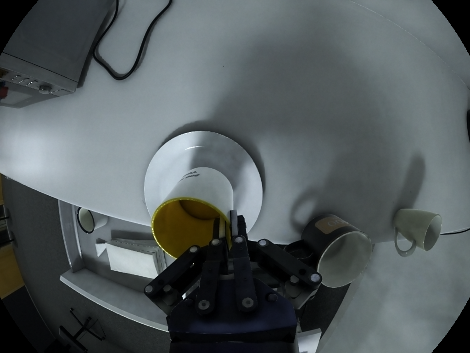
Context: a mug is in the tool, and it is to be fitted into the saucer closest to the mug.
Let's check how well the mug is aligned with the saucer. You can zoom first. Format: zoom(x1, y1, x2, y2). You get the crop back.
zoom(80, 110, 310, 340)
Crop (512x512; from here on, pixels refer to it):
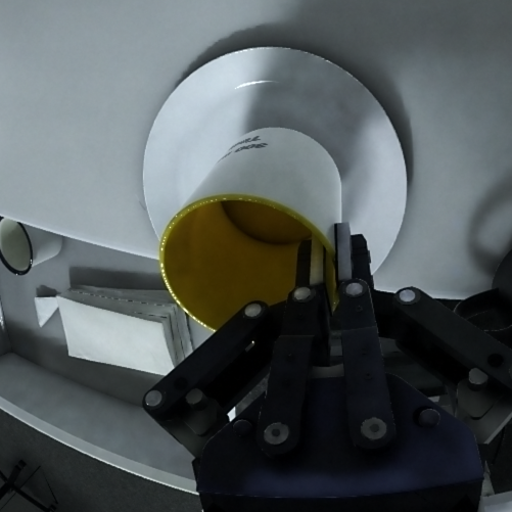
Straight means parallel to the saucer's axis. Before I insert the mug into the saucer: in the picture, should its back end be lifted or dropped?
Lifted
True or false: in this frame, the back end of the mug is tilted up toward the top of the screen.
False
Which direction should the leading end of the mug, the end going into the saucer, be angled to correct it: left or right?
right
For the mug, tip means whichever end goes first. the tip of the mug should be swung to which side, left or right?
right
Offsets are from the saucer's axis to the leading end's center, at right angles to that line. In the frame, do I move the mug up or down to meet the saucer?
down
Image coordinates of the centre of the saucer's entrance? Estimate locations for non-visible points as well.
[266, 188]
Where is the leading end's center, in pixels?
[278, 186]
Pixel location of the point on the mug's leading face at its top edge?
[274, 126]
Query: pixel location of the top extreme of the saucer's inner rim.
[265, 51]
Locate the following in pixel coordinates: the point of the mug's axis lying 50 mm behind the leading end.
[264, 227]
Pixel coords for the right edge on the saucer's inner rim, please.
[403, 190]
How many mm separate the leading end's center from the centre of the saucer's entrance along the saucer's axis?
14.1 mm
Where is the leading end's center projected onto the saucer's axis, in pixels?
[260, 192]
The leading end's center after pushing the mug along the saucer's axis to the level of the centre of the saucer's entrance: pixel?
[282, 183]
